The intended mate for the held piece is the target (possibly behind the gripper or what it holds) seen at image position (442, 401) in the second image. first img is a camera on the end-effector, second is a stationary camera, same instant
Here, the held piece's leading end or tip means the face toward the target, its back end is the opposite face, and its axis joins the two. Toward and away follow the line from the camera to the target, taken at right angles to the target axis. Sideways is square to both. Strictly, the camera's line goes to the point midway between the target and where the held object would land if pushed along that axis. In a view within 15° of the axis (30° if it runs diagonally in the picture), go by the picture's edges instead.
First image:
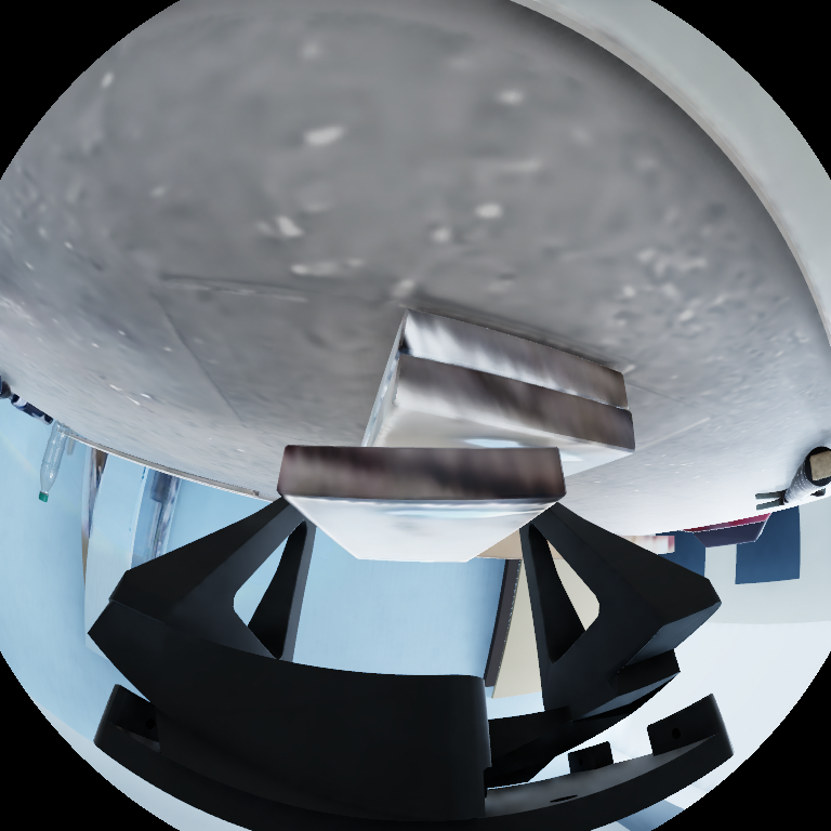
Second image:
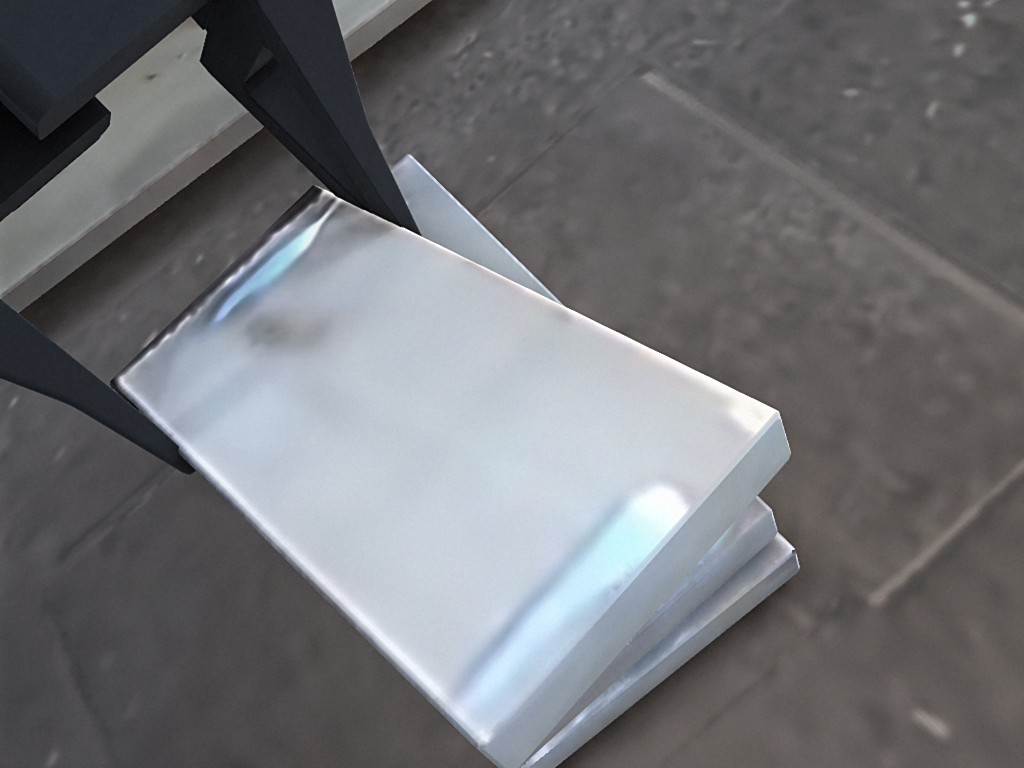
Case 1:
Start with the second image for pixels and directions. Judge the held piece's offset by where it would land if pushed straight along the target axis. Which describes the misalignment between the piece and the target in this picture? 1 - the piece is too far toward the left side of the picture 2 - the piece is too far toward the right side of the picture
1
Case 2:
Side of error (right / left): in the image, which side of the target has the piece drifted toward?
Left
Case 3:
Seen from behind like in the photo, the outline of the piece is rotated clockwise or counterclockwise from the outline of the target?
counterclockwise
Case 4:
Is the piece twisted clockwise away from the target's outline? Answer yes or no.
No
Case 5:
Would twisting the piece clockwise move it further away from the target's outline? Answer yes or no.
No
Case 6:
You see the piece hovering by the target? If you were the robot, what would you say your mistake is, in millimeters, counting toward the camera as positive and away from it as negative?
+10.4 mm
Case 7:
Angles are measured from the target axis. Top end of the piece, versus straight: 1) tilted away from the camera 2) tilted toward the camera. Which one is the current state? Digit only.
1
